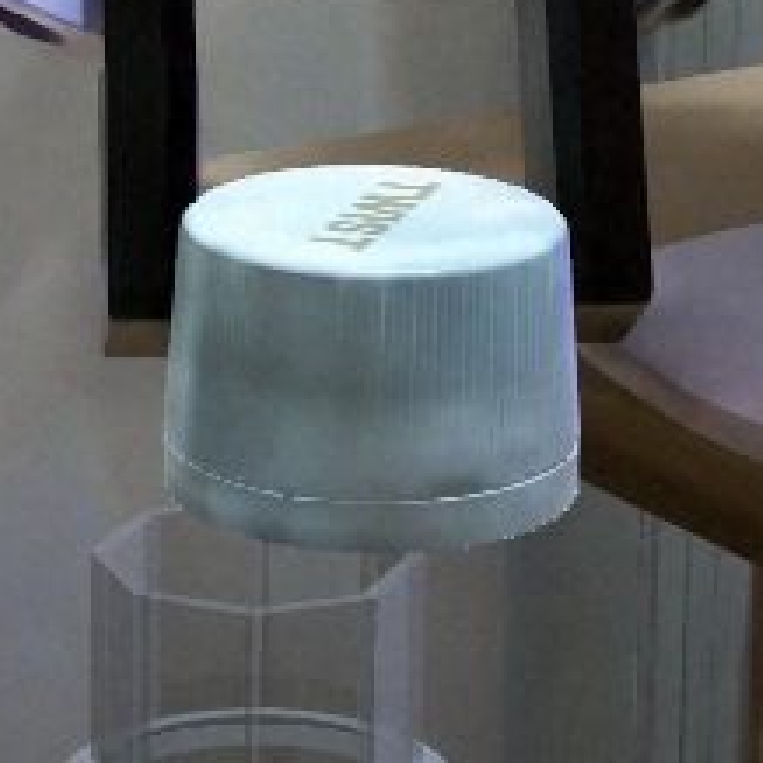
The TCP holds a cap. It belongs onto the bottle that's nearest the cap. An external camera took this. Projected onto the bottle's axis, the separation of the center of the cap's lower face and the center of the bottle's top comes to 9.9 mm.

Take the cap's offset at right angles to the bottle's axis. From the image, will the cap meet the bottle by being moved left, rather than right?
Yes
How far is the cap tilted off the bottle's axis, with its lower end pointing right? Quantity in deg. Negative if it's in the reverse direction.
0
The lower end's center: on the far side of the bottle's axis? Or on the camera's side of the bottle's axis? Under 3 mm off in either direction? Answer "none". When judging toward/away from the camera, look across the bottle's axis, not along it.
camera's side
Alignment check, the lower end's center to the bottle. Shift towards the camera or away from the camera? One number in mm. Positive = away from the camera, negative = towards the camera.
+10.0
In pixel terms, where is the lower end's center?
[371, 480]
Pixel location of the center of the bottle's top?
[259, 552]
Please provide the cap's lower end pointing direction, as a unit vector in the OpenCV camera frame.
[-0.02, 0.97, 0.26]
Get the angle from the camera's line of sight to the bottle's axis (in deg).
69°
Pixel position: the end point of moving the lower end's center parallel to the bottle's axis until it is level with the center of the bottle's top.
[369, 600]
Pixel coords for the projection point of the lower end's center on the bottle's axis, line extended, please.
[260, 435]
